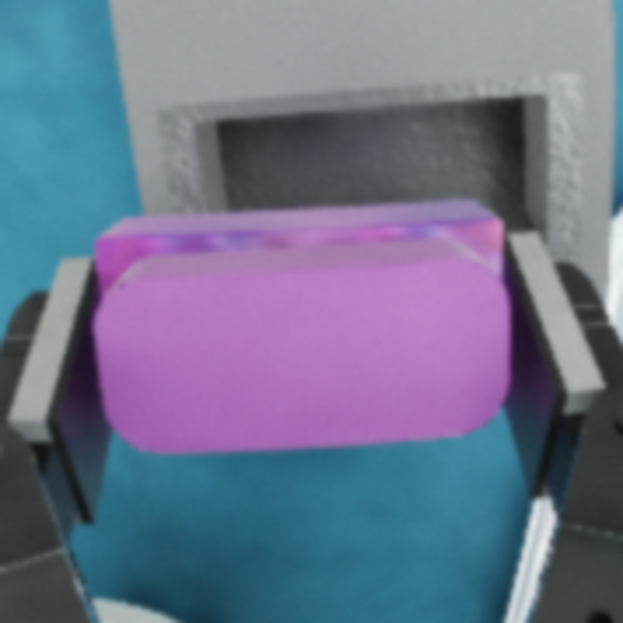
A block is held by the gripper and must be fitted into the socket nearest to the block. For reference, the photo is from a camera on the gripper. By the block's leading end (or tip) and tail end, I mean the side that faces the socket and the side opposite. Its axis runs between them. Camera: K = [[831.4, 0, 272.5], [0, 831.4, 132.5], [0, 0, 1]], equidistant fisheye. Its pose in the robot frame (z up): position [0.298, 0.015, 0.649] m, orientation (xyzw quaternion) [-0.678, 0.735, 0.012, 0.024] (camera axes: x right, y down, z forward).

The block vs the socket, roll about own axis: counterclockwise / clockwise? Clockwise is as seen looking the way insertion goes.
clockwise

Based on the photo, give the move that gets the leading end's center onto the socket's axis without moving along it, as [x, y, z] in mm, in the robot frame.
[12.1, -13.8, 4.8]

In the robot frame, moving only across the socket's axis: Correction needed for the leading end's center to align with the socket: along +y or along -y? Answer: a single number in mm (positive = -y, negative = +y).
13.8

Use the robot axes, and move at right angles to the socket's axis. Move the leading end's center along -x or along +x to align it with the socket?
+x

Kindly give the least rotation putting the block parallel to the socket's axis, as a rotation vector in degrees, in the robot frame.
[-5, -14, -1]

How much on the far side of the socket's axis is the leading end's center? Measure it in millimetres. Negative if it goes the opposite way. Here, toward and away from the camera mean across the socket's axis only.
14.0

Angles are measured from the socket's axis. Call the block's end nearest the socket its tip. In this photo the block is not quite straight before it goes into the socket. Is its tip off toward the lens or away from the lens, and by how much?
Away from the lens, 14°

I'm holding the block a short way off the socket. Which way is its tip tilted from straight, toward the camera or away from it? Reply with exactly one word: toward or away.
away

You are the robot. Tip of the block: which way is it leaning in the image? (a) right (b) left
b

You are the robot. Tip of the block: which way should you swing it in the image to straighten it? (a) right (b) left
a
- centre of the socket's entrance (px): [377, 193]
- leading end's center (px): [303, 295]
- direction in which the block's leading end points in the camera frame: [0.01, -0.06, 1.00]
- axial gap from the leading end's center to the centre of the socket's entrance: 13.4 mm
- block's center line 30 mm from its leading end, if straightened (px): [292, 394]
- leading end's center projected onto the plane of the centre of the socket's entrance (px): [306, 261]
